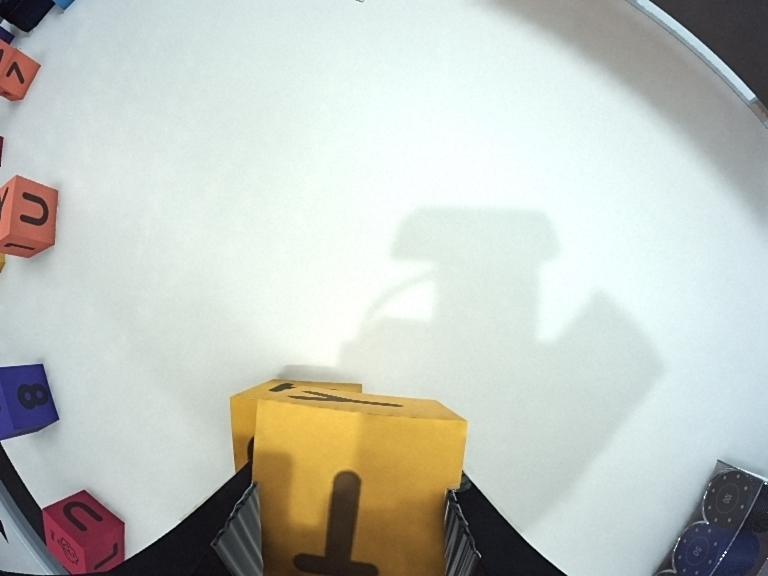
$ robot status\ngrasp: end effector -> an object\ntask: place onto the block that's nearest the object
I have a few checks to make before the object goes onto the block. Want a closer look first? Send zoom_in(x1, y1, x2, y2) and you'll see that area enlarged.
zoom_in(100, 126, 550, 576)
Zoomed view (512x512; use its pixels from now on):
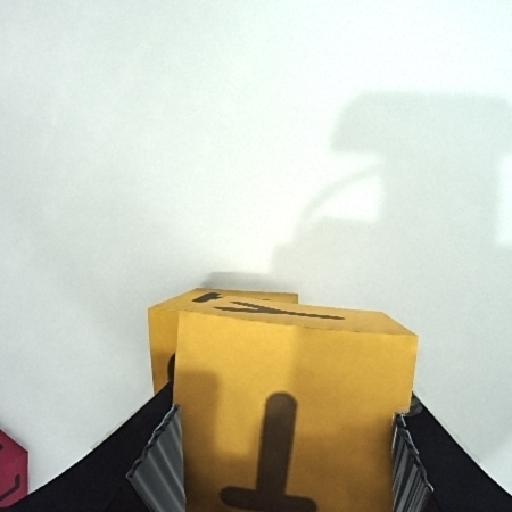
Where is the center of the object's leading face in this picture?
x=298, y=379
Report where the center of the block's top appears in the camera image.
x=211, y=378
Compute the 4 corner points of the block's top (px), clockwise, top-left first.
x=146, y=307, x=277, y=318, x=280, y=444, x=156, y=425
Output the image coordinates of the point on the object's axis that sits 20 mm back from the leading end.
x=294, y=397
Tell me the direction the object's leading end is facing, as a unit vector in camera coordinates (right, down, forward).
[-0.01, 0.20, 0.98]
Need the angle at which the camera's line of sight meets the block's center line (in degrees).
30
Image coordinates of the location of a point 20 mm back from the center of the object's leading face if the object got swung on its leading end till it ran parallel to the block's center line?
x=287, y=405
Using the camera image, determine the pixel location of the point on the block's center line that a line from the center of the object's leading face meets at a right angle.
x=201, y=388
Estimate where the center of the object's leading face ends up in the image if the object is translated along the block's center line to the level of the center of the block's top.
x=302, y=368
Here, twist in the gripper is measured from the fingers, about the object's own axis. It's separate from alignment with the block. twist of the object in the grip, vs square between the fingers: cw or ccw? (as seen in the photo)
cw
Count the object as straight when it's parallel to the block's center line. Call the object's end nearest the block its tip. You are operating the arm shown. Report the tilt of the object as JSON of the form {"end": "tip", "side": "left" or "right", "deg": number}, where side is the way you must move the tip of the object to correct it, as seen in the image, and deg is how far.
{"end": "tip", "side": "right", "deg": 6}
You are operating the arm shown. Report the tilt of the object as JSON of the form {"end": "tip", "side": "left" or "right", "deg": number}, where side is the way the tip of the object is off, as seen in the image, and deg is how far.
{"end": "tip", "side": "left", "deg": 6}
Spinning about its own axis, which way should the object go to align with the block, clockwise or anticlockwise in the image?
It should go anticlockwise.
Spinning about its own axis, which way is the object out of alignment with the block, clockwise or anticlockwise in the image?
It's out clockwise.
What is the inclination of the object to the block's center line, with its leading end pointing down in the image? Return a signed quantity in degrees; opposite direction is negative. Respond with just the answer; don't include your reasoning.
7
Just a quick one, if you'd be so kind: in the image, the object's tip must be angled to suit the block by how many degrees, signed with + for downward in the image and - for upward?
-7°
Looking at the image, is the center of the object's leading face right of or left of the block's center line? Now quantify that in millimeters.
33.2 mm right
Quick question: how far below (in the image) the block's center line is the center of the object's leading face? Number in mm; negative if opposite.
-6.8
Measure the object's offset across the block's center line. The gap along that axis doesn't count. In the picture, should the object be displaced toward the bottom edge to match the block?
Yes
